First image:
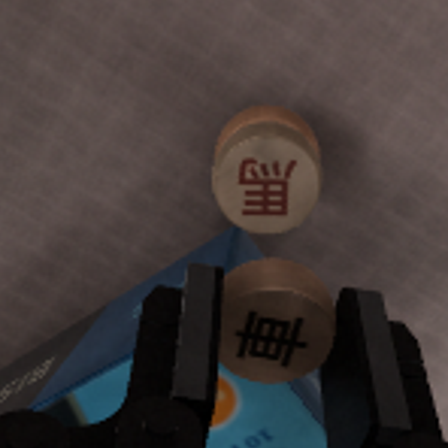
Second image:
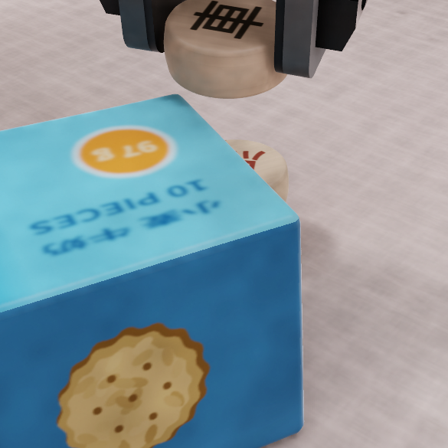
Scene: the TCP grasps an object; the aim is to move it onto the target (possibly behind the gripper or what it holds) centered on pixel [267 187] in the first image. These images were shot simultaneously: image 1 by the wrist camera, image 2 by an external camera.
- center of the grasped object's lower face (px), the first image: [270, 305]
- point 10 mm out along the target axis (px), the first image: [268, 205]
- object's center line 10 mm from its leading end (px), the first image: [271, 337]
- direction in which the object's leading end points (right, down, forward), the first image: [0.03, -0.60, 0.80]
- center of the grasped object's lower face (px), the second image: [229, 67]
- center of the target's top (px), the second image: [235, 163]
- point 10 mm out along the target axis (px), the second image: [235, 125]
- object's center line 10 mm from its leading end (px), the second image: [228, 21]
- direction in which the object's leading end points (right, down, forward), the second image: [0.00, 0.73, 0.68]
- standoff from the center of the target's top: 30.1 mm
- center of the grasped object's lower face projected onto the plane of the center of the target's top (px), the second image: [229, 194]
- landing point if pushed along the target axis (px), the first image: [268, 238]
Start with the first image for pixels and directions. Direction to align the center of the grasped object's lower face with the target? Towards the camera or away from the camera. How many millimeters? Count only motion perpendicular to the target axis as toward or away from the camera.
towards, 12.9 mm
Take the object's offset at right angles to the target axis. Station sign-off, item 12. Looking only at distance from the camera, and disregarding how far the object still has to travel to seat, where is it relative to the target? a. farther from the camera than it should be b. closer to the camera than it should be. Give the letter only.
a
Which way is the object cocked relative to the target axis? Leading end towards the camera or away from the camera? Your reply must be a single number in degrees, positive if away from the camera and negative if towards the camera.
-7
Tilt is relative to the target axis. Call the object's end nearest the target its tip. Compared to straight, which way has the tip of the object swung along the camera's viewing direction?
Toward the camera
